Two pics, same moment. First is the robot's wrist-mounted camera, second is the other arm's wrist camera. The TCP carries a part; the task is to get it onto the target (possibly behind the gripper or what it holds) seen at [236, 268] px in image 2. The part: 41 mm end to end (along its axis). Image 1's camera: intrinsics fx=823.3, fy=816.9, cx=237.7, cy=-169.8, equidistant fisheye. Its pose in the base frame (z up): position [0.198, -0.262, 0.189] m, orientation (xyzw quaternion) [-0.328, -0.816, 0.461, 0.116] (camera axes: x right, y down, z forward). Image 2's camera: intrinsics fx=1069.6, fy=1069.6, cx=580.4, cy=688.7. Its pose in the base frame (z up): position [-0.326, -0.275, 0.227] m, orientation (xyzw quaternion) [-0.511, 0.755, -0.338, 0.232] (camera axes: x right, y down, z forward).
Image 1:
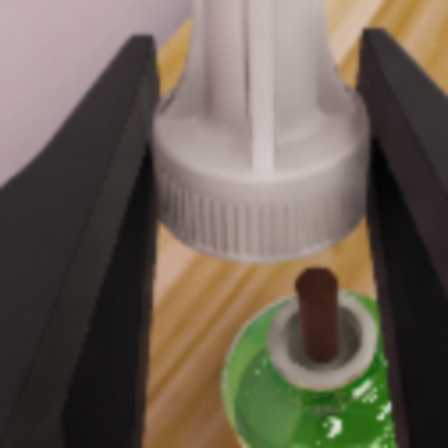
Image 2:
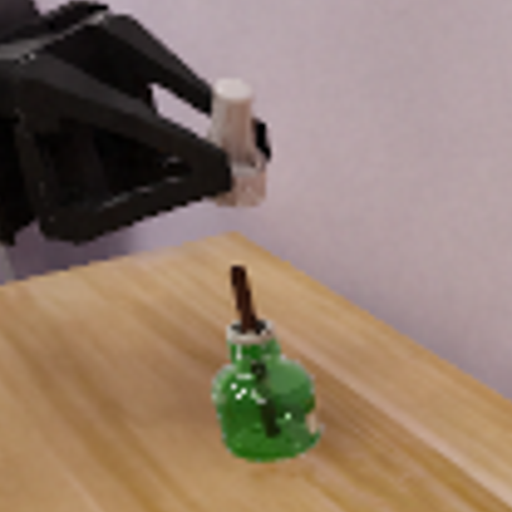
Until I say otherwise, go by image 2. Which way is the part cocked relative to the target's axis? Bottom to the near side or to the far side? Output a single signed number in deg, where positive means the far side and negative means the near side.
+16

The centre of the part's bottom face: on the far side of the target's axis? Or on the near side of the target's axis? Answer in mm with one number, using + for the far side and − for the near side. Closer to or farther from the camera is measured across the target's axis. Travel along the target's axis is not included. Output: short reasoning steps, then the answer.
Image 2: bottom at [229, 187], target at [236, 268]
Image 1: bottom at [262, 194], target at [316, 283]
Let g be the gap along the axis, d the offset away from image 2's camera, and s the offset to the right in image 2
s ≈ 3.9 mm
In image 2 it looks 31.1 mm out along the axis: 0.94 g + 0.33 d = 31.1
In image 1 it looks -6.2 mm across the axis (right is positive): -0.83 d - 0.56 s = -6.2
Solving: g = 31.4 mm, d = 4.8 mm
Answer: +4.8

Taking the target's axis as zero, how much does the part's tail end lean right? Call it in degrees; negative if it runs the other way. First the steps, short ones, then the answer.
Bottom at [229, 187]
30 mm back along its center line: [233, 116]
If it were straight, that would be at [212, 107]
The difference has a component of 18.4 px right
At about 2.61 px/mm, that's 18.4 / 2.61 = 7.0 mm
Its tail end leans asin(7.0 / 30) = 13° that way, so its bottom points left
Answer: +13
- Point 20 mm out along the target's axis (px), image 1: [310, 230]
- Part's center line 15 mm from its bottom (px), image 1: [260, 106]
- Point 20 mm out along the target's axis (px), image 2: [226, 220]
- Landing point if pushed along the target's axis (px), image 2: [245, 263]
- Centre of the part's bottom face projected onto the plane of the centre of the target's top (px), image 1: [279, 284]
